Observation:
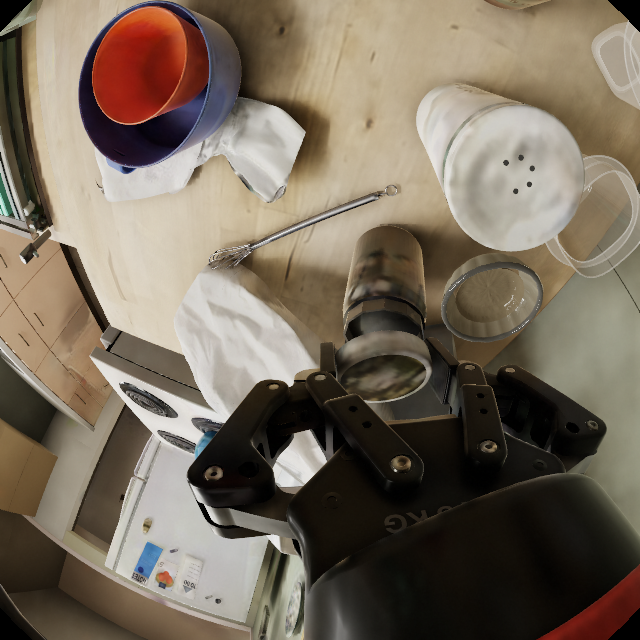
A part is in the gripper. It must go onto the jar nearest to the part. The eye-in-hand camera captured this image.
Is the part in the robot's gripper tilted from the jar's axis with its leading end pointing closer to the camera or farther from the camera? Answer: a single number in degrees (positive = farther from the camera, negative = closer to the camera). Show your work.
Leading end at [381, 362]
10 mm back along its center line: [383, 377]
If it were straight, that would be at [379, 377]
The difference has a component of 0.0 px closer to the camera
At about 0.99 px/mm, that's 0.0 / 0.99 = 0.0 mm
Its tail end leans asin(0.0 / 10) = 0° that way
Answer: 0

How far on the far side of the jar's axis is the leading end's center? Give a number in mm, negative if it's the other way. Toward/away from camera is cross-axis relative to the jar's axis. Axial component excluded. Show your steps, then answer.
Leading end at [381, 362], jar at [383, 337]
Gap along the axis ≈ 19.4 mm
Pushed straight on, it lands at [383, 335]
Its miss has a component of 2.1 px closer to the camera
Scale that way ≈ 1.07 px/mm
Offset = 2.1 / 1.07 = 2.0 mm
Answer: -2.0

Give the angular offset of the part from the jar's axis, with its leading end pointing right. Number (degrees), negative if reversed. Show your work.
Leading end at [381, 362]
10 mm back along its center line: [383, 377]
If it were straight, that would be at [379, 377]
The difference has a component of 3.5 px right
At about 1.87 px/mm, that's 3.5 / 1.87 = 1.9 mm
Its tail end leans asin(1.9 / 10) = 11° that way, so its leading end points left
Answer: -11
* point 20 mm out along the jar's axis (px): [380, 364]
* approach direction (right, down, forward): [0.20, -0.73, 0.65]
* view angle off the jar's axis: 51°
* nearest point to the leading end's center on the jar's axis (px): [380, 364]
